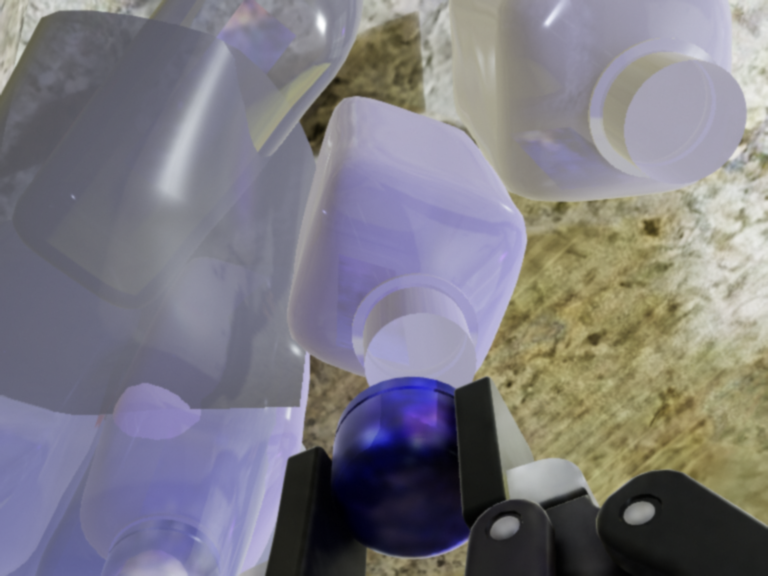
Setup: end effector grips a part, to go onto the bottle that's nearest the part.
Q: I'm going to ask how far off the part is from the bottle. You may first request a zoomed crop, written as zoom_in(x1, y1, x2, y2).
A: zoom_in(240, 230, 560, 550)
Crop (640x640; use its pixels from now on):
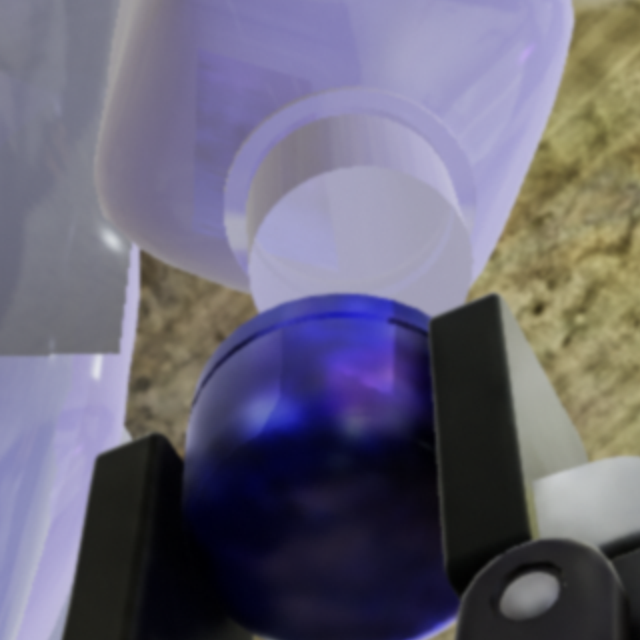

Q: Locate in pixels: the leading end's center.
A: [342, 421]

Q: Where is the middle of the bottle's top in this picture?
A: [361, 269]

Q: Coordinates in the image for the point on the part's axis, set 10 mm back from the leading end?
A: [343, 485]

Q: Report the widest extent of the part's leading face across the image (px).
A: 305

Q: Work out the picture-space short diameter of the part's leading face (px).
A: 247

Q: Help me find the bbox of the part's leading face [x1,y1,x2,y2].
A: [190, 292, 496, 541]

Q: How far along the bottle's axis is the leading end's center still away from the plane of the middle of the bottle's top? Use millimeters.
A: 28.1 mm

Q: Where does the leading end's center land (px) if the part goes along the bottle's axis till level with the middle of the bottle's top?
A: [327, 292]

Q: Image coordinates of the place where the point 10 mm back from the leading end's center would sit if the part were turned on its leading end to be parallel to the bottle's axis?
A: [349, 477]

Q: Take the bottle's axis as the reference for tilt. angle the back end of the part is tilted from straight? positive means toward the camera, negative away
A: -4°

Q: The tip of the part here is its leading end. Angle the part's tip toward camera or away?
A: away

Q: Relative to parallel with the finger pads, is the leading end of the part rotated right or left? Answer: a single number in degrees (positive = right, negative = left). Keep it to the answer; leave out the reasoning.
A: 0

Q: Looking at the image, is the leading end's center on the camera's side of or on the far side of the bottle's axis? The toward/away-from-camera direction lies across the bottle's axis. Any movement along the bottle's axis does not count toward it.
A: far side

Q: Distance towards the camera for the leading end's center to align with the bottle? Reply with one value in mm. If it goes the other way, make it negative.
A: 2.3

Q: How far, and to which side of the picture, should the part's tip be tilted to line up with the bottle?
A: 4° to the left

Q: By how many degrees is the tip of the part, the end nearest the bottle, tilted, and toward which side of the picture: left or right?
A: 4° to the right

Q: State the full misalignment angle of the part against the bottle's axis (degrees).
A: 6
